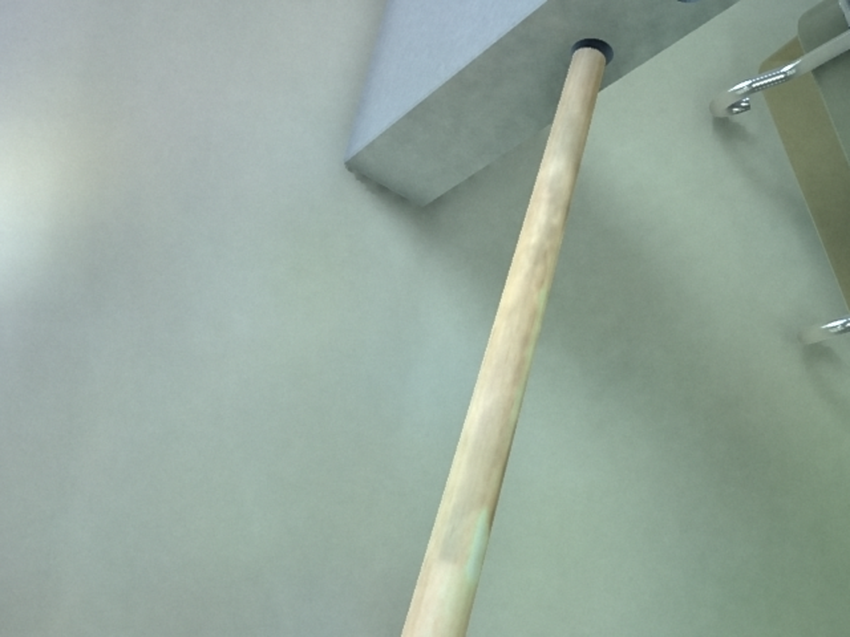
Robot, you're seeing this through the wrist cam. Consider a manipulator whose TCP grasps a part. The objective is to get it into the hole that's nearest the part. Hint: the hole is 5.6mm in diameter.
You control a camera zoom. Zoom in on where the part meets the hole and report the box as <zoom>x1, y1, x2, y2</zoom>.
<zoom>400, 0, 680, 280</zoom>
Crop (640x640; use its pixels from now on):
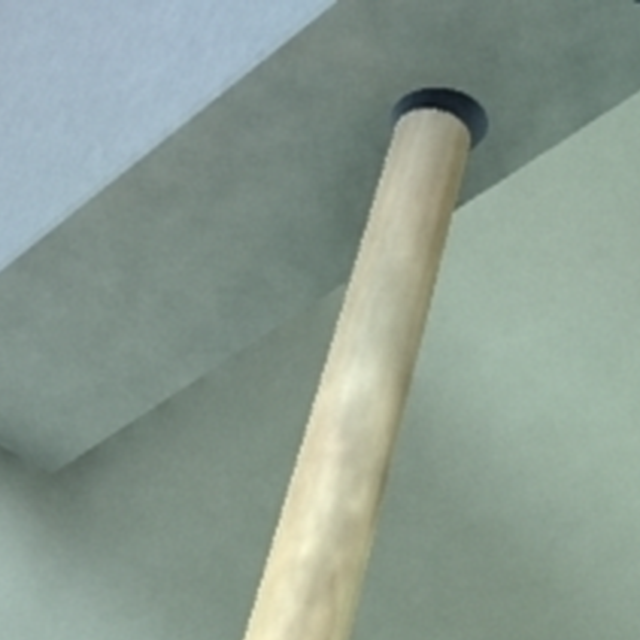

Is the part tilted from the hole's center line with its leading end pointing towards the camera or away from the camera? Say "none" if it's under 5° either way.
Towards

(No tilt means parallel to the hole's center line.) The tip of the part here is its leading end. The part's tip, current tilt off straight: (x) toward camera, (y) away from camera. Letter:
x

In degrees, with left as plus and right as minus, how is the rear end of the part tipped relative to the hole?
+5.9°

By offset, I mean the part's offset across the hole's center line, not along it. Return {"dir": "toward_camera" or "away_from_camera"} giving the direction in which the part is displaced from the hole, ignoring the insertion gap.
{"dir": "toward_camera"}

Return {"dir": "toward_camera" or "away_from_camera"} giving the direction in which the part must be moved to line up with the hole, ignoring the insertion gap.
{"dir": "away_from_camera"}

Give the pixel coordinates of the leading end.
[434, 130]

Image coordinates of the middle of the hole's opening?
[438, 122]

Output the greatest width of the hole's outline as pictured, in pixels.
99

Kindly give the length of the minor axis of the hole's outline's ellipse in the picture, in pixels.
69

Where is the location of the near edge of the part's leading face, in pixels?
[436, 107]

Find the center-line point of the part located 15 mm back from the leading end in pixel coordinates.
[372, 362]

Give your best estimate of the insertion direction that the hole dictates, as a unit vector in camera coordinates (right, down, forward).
[0.18, -0.88, 0.45]

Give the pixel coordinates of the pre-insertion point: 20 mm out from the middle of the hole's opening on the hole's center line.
[398, 405]

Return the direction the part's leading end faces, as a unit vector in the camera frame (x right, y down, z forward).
[0.27, -0.92, 0.30]

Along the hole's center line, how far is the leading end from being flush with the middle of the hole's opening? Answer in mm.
3 mm

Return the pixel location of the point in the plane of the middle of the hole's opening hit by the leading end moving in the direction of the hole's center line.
[439, 95]
